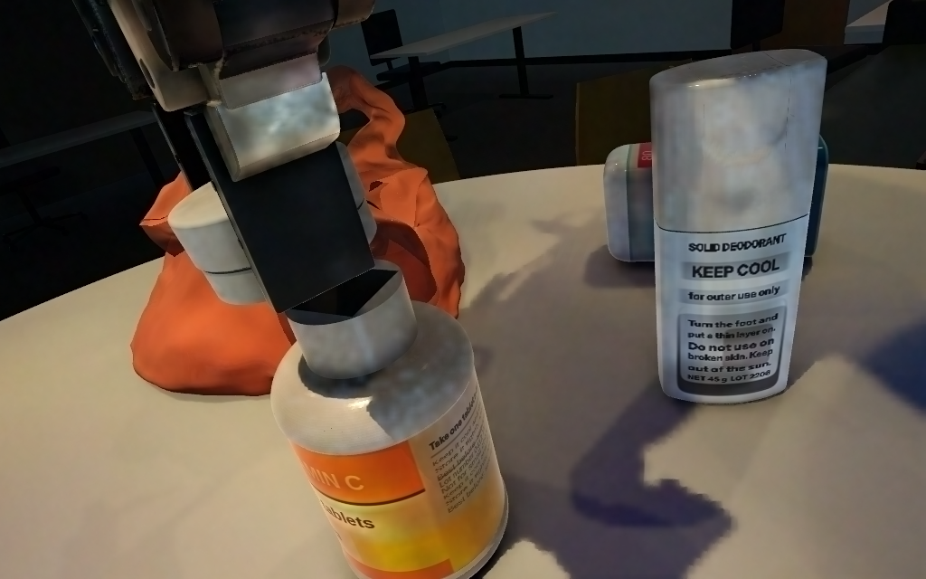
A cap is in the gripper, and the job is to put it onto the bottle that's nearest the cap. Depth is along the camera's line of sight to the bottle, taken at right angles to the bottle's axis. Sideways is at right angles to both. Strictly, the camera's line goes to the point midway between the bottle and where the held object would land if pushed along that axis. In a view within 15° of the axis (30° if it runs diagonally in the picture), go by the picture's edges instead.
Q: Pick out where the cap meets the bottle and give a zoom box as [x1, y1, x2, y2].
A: [160, 130, 500, 470]
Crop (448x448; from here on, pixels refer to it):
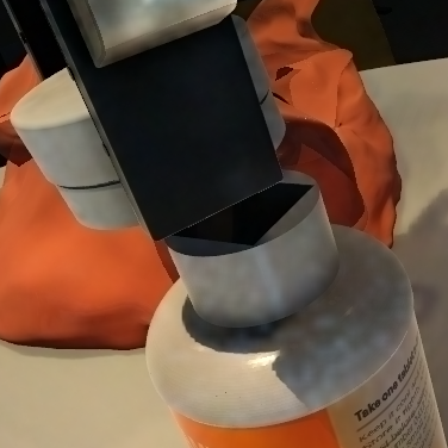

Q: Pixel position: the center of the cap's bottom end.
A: (181, 163)

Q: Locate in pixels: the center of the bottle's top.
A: (241, 209)

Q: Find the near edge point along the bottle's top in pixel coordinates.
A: (258, 246)

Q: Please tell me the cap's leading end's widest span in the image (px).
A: 228

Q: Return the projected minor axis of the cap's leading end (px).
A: 79

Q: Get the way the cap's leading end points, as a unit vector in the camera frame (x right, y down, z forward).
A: [0.29, 0.82, 0.50]

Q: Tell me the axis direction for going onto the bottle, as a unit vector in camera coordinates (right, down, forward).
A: [0.20, 0.84, 0.50]

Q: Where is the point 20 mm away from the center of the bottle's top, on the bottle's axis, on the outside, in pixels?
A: (208, 116)

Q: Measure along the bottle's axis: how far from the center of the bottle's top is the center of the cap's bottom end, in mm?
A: 16.0 mm

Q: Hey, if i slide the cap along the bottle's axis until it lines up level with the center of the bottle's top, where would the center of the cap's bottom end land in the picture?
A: (211, 239)

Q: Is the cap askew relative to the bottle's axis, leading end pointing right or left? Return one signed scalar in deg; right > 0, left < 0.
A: 5.4

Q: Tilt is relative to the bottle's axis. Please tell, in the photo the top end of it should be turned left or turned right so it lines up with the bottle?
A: right

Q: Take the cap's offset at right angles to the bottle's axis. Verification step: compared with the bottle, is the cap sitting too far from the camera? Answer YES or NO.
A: NO

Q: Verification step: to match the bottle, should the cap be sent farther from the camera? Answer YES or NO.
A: YES

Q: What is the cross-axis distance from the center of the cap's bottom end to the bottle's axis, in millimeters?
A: 10.2
